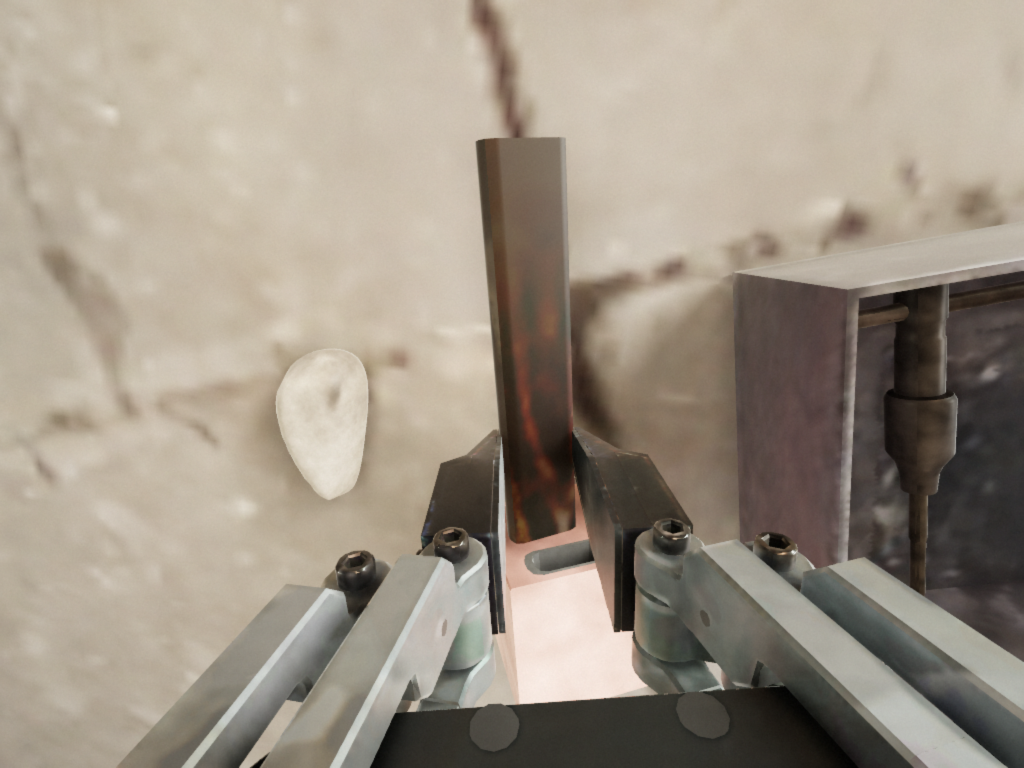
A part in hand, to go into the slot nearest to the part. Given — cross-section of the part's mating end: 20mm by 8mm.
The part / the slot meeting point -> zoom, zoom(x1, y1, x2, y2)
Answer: zoom(330, 210, 720, 600)
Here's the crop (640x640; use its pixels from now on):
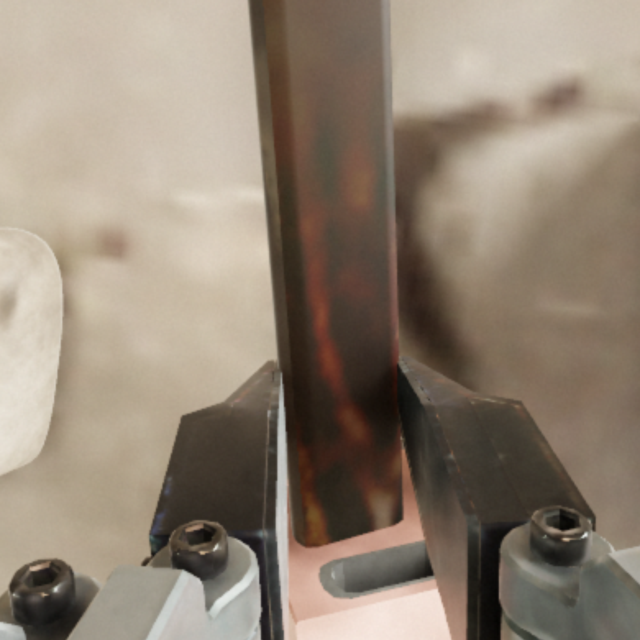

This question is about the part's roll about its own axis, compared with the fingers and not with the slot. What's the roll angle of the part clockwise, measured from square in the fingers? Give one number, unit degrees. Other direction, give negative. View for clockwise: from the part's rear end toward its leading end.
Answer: -19

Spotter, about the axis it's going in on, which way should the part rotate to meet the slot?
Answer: Clockwise
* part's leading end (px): x=348, y=523
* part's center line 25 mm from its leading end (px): x=341, y=395
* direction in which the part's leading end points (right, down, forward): [0.06, 0.94, 0.34]

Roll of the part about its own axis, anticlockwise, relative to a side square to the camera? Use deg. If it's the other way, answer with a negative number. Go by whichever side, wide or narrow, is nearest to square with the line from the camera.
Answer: 21

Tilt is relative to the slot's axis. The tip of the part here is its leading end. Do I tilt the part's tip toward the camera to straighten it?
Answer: Yes.

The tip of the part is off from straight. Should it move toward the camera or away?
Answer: toward
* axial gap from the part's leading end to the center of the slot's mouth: 4.5 mm
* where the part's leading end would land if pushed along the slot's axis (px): x=349, y=545
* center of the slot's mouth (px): x=393, y=567
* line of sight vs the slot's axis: 54 deg

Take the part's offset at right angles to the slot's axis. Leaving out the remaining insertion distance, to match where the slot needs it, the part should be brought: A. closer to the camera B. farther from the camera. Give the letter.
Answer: A

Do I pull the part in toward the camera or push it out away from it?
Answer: Pull it in toward the camera, 6.3 mm.

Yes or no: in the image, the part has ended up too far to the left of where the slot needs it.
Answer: Yes

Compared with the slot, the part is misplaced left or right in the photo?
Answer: Left
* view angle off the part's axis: 53 deg
